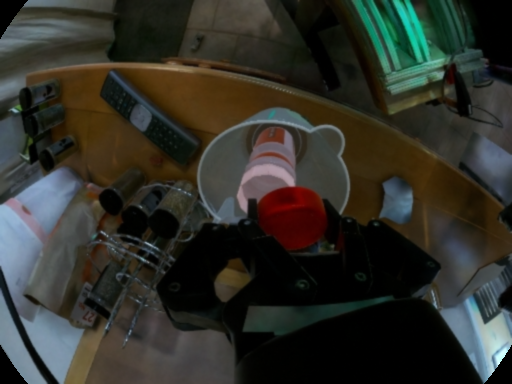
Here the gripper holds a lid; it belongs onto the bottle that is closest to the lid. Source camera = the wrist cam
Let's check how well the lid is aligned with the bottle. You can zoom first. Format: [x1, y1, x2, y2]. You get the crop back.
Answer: [190, 110, 390, 310]
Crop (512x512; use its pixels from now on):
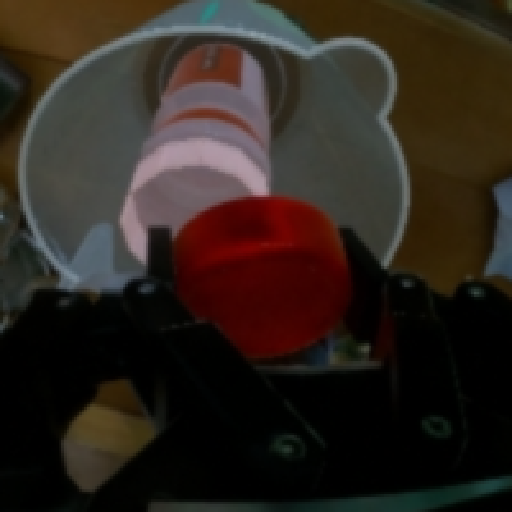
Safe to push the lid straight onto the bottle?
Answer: Not yet. Swing the lid's tail end 6° left and 9° to the near side, pivoting on its leading end. Move the lid 1.93 cm left and 0.59 cm to the near side. Then push it straight on.
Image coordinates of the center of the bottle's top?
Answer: (195, 228)
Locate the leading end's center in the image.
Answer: (255, 260)
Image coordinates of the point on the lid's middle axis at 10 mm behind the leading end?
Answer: (258, 285)
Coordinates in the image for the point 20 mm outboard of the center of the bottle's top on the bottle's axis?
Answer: (189, 269)
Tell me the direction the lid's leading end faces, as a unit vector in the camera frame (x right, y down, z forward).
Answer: [0.01, -0.68, 0.73]
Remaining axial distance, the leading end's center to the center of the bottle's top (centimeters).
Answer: 0.68 cm
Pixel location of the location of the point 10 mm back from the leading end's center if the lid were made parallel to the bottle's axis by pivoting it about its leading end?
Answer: (255, 282)
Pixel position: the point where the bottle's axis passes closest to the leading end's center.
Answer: (193, 241)
